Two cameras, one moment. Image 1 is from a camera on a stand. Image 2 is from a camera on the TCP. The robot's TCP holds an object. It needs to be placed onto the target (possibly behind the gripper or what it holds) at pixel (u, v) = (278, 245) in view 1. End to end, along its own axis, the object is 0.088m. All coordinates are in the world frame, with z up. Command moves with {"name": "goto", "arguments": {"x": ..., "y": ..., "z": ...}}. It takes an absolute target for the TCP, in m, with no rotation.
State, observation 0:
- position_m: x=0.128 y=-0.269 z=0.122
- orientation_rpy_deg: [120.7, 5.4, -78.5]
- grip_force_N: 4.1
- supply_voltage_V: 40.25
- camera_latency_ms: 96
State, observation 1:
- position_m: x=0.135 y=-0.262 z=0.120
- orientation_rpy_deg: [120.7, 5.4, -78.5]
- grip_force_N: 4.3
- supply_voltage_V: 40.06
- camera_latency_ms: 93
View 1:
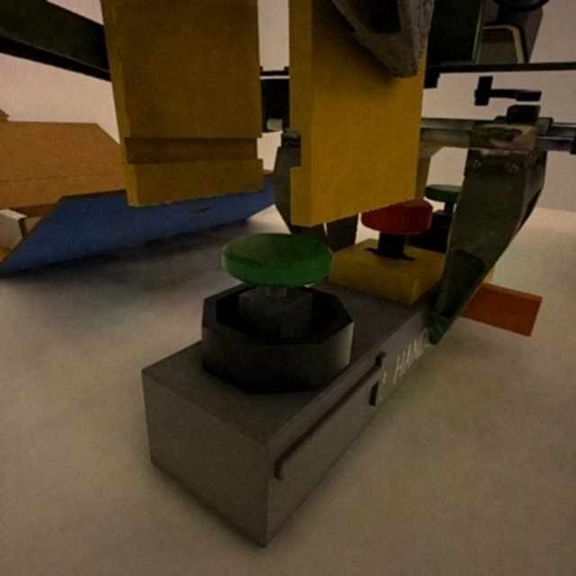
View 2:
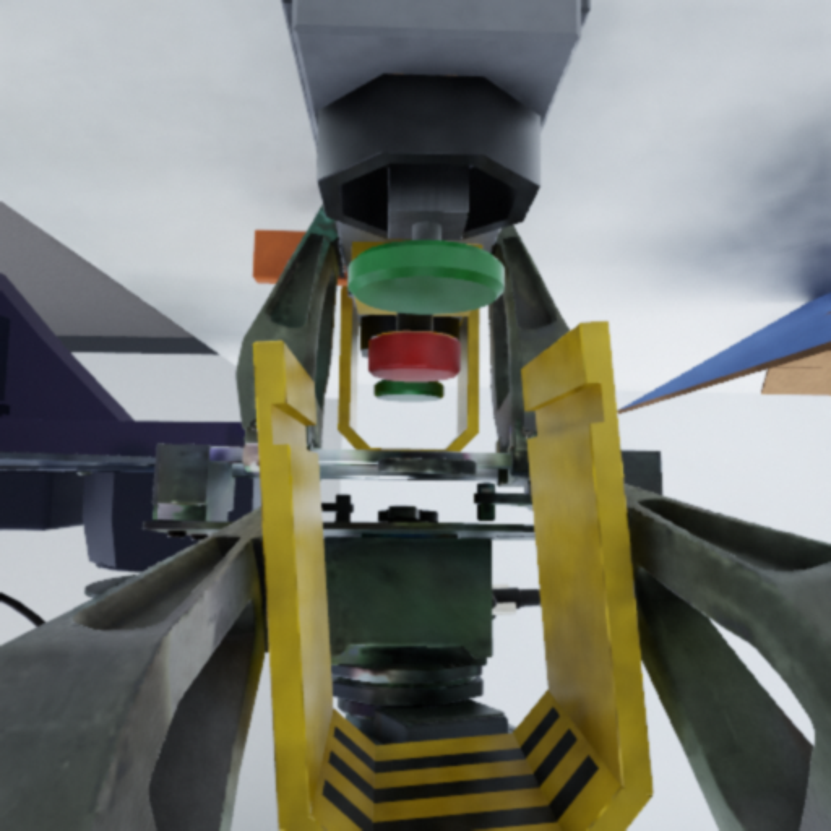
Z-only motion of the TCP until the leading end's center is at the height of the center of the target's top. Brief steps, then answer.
Now at x=0.135 y=-0.262 z=0.120
Move by x=0.000 y=0.000 z=-0.013
x: 0.135 + 0.000 = 0.135
y: -0.262 + 0.000 = -0.262
z: 0.120 - 0.013 = 0.107
=> {"name": "goto", "arguments": {"x": 0.135, "y": -0.262, "z": 0.107}}
